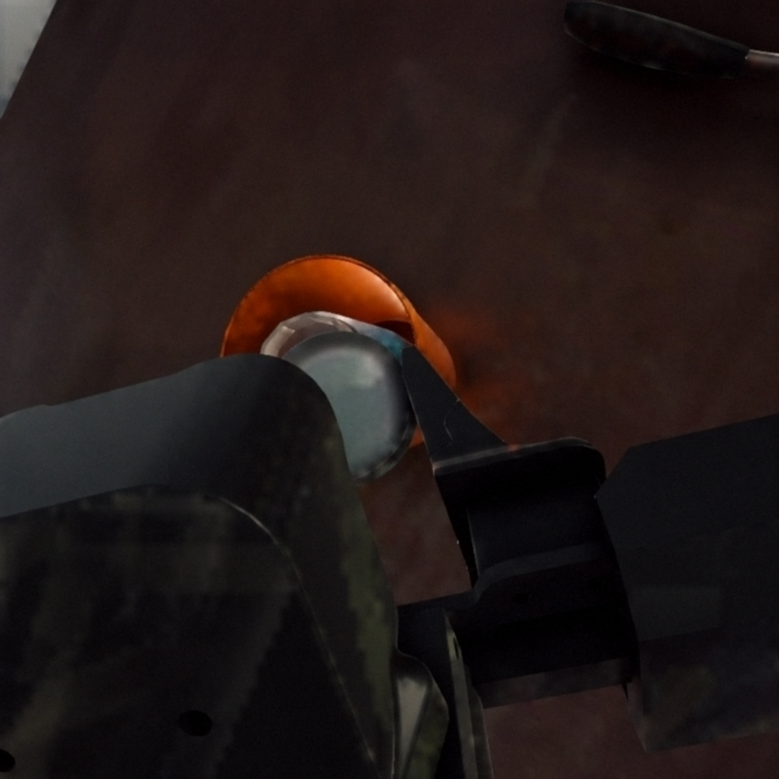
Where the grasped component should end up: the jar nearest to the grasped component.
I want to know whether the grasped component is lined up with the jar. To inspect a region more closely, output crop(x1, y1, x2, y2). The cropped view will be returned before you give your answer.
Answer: crop(170, 200, 610, 640)
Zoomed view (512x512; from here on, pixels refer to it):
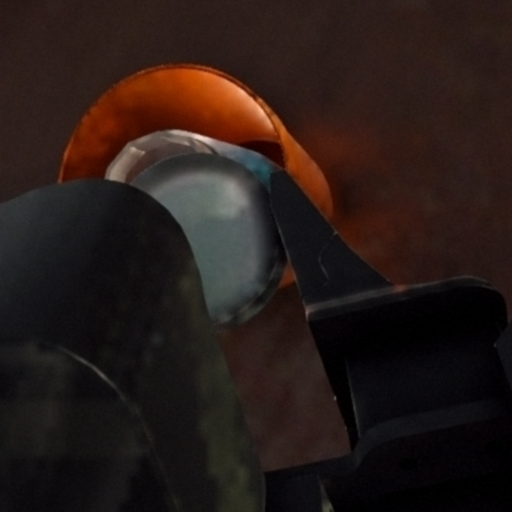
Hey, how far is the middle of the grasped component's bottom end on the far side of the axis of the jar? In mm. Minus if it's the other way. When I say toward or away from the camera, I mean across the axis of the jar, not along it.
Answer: -22
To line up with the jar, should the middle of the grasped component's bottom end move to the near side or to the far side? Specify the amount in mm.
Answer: Far side, 22 mm
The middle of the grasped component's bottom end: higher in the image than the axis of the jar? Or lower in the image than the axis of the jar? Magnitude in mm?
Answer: Lower, 11 mm
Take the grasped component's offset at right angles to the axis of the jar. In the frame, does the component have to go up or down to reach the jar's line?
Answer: It has to go up in the frame.
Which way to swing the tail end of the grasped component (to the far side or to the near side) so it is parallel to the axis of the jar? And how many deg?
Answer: Far side, 5.7 degrees
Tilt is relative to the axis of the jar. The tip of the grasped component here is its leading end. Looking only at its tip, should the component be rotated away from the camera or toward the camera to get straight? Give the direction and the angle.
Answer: Toward the camera, 5.7°
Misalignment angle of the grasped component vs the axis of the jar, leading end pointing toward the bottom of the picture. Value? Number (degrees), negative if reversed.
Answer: 11.3
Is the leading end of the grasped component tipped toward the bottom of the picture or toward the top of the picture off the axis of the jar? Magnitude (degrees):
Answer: Down, 11.3 degrees
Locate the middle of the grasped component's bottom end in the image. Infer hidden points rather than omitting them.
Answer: (204, 248)
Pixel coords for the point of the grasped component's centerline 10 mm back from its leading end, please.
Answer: (193, 239)
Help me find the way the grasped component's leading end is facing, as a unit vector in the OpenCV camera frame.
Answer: [0.19, 0.26, 0.95]
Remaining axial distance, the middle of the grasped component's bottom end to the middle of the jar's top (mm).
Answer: 13 mm
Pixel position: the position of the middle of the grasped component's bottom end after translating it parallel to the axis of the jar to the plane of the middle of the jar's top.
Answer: (223, 251)
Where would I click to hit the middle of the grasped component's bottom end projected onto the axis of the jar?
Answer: (136, 191)
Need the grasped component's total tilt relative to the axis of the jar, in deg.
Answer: 12.6 degrees
